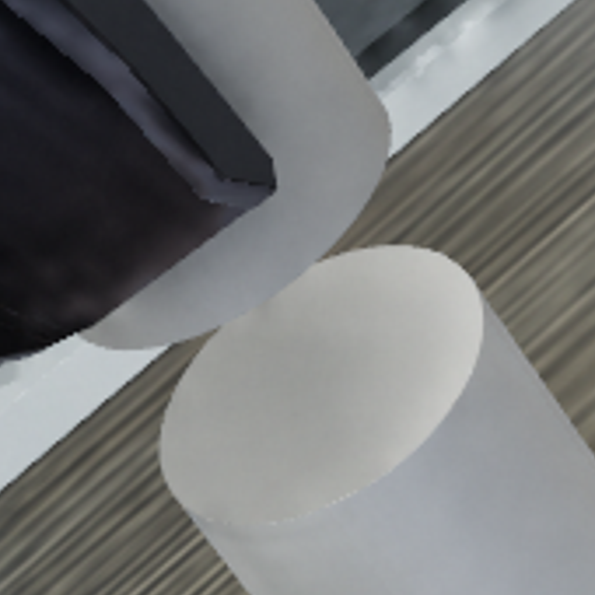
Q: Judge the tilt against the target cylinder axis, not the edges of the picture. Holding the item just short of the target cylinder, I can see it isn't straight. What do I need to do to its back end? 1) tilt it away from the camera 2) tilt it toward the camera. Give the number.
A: 2
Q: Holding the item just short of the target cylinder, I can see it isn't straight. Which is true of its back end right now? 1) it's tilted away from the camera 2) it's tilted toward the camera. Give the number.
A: 1
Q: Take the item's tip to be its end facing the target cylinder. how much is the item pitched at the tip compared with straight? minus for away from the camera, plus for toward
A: +4.5°
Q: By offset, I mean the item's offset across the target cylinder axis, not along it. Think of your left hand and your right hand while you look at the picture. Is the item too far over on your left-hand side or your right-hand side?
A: It's too far over on the right-hand side.
